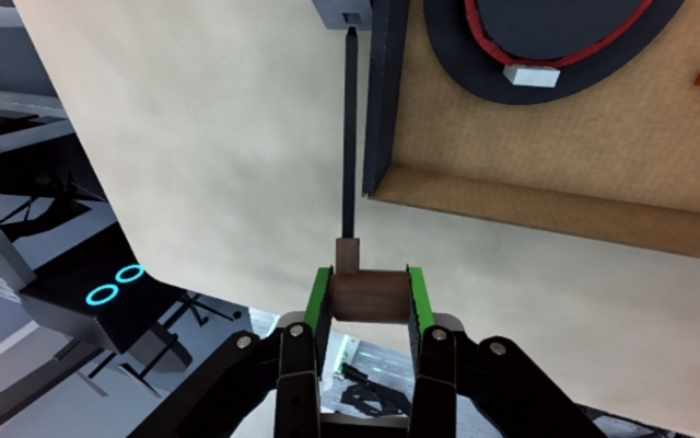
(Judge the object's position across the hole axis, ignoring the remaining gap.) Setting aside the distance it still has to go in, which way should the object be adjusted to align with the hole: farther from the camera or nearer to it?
Farther
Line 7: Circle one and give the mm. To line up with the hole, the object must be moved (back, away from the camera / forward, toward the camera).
Back, away from the camera, 2.7 mm
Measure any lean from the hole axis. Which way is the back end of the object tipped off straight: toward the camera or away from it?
The back end is tipped toward the camera.
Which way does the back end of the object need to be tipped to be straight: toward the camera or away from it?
The back end needs to be tipped away from the camera.
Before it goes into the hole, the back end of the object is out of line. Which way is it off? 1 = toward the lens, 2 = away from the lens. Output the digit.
1
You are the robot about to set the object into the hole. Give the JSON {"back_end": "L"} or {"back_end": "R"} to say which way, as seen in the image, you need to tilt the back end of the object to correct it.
{"back_end": "L"}
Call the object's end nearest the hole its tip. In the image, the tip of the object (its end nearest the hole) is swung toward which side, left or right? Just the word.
left
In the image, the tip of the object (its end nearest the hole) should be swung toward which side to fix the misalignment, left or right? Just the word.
right
